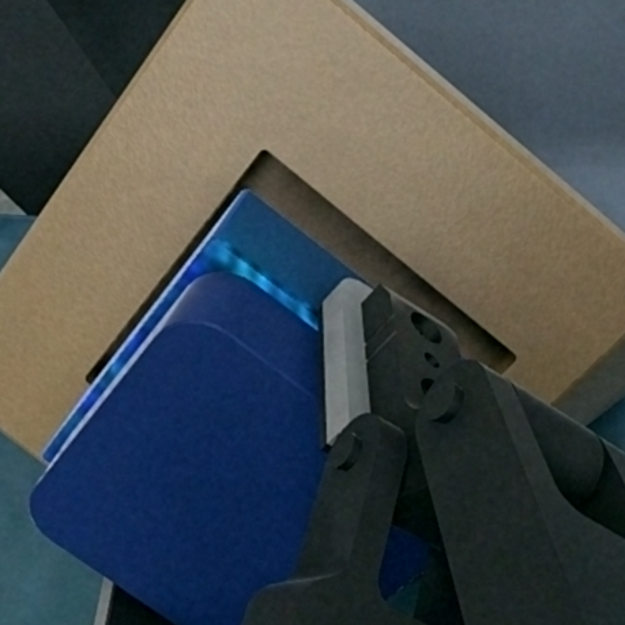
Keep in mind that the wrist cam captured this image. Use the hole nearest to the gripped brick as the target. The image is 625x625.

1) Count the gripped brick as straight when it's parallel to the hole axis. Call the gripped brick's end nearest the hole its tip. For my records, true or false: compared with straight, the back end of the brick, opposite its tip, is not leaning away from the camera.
False

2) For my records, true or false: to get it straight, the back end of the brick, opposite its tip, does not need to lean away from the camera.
True

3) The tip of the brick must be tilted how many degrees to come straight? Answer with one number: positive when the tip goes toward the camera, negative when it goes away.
-9°
